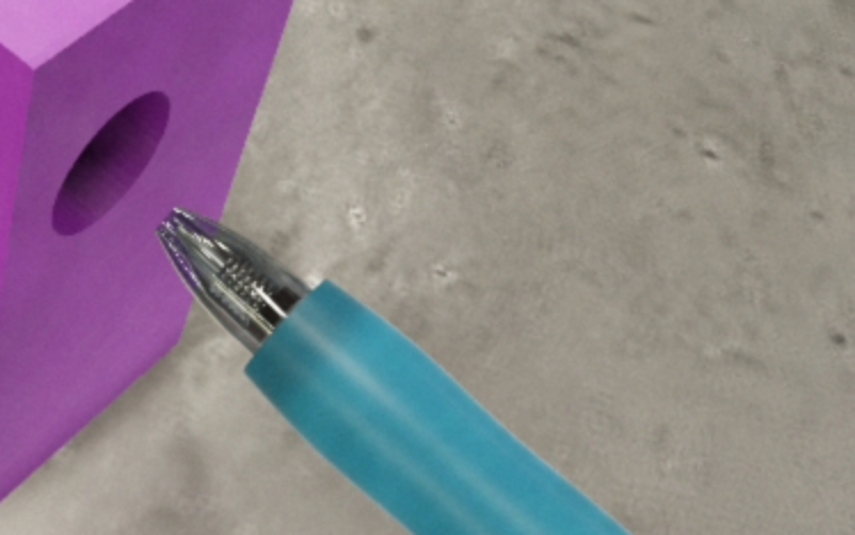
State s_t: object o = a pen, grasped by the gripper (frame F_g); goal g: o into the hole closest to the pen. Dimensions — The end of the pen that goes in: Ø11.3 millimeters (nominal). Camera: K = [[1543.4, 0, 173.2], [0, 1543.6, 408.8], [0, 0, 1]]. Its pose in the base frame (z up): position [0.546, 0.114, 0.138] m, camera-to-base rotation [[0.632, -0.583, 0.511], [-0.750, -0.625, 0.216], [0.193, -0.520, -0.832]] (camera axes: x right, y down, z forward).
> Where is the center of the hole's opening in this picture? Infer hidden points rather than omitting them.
(111, 165)
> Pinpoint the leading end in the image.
(167, 219)
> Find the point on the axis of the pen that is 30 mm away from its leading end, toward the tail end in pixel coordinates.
(461, 481)
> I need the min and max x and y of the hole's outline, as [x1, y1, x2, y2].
[51, 91, 170, 236]
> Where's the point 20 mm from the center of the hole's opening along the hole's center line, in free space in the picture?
(312, 324)
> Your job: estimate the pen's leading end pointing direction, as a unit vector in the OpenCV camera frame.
[-0.74, -0.67, 0.10]
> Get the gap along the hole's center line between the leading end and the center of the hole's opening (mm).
5.8 mm
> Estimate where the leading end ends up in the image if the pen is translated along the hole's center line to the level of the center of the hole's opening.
(112, 175)
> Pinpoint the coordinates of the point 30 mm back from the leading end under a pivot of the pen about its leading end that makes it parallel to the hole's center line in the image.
(476, 465)
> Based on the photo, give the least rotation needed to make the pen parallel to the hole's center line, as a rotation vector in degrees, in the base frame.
[-7, 0, -2]
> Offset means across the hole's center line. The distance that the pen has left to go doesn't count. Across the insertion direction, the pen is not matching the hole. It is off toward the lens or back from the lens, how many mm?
Back from the lens, 1.5 mm.
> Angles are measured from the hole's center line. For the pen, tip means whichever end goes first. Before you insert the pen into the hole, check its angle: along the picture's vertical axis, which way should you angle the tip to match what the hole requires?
Down
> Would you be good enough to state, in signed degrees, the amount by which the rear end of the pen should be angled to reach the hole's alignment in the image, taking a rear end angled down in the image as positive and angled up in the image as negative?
-3°
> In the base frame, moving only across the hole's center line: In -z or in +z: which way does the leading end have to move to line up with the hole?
+z
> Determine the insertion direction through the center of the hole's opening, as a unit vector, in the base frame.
[0.00, 1.00, 0.00]
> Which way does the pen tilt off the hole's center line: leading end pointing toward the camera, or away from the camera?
Toward
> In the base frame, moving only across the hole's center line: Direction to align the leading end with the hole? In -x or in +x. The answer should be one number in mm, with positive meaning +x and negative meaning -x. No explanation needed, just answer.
-0.4
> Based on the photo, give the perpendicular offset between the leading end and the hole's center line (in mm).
1.6 mm
